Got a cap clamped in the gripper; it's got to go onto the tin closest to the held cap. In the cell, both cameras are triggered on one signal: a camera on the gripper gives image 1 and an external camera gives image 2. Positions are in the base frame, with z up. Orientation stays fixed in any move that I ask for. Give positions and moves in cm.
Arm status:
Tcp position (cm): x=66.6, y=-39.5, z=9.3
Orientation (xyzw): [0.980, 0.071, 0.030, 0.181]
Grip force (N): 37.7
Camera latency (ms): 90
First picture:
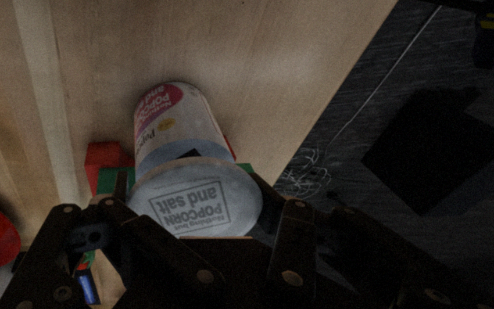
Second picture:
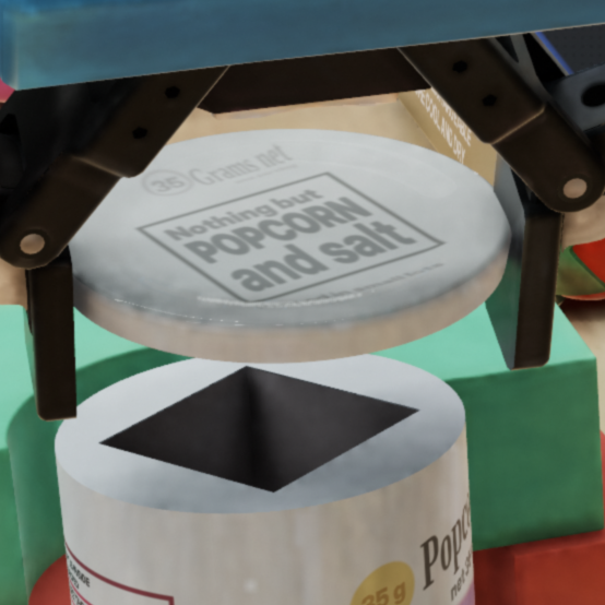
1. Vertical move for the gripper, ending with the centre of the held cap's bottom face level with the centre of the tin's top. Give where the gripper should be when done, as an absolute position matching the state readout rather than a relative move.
x=66.6, y=-39.5, z=5.7
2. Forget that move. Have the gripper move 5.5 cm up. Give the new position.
x=66.6, y=-39.5, z=14.8
